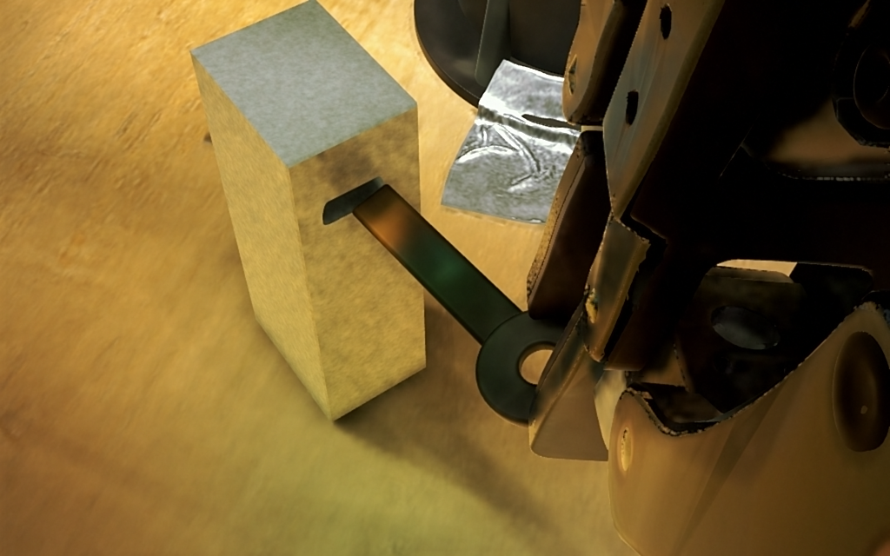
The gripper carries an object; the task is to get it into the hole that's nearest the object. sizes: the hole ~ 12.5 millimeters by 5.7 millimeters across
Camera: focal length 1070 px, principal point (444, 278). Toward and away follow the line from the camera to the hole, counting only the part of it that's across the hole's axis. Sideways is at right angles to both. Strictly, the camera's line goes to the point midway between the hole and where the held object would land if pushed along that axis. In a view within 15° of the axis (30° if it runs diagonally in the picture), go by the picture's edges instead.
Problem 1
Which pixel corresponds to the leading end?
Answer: (368, 196)
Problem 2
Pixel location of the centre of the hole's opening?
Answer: (353, 200)
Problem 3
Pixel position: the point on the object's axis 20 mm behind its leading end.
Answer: (439, 265)
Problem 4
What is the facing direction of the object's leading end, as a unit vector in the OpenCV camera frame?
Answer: [-0.60, -0.58, 0.55]
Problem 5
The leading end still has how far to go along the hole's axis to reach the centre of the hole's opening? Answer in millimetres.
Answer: 2 mm
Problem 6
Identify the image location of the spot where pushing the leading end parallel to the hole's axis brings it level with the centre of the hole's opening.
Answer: (362, 189)
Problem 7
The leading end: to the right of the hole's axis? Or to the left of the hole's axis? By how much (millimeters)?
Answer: 2 mm right
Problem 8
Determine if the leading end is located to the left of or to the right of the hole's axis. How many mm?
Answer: 2 mm right
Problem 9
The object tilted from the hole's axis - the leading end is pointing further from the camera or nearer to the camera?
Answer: Further
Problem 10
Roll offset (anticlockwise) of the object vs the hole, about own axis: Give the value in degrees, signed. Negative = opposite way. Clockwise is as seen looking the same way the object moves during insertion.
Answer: 15.0
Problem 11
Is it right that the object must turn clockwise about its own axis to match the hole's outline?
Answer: Yes
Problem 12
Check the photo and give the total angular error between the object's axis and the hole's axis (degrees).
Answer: 4.9
